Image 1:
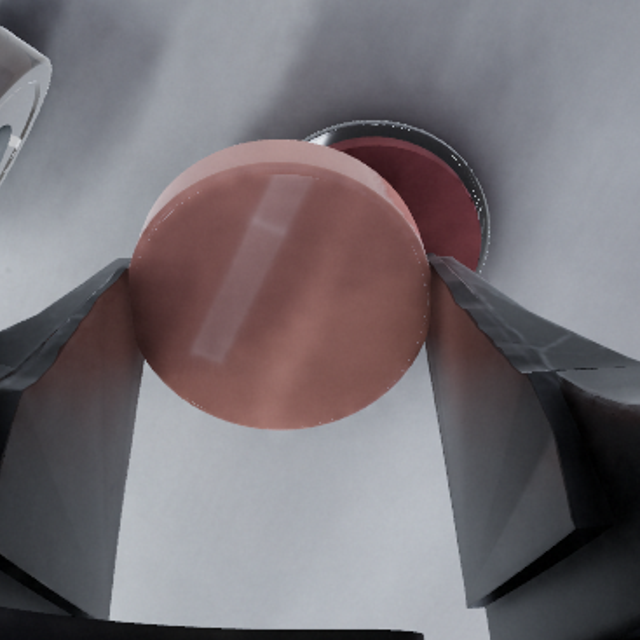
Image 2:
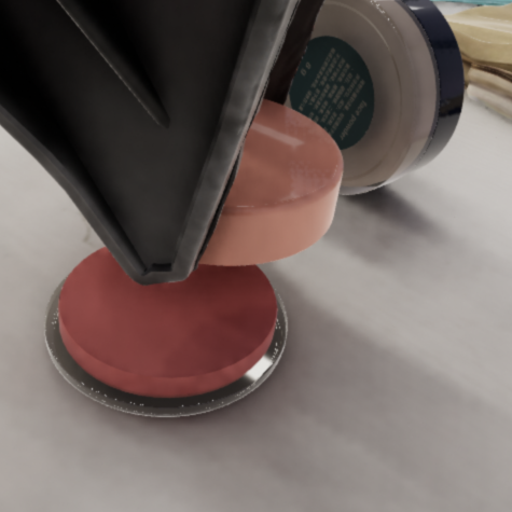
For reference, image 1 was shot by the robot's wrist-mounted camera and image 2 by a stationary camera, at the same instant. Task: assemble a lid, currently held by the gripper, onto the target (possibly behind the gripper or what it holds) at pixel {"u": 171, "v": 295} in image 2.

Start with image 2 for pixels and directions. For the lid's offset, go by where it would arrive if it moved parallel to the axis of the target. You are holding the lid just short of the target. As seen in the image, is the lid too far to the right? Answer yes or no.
Yes
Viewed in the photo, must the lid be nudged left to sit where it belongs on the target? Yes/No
Yes
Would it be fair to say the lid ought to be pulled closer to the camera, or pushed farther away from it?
pulled
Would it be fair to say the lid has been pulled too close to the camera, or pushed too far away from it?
pushed
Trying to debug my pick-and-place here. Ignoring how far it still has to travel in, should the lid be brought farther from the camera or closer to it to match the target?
Closer
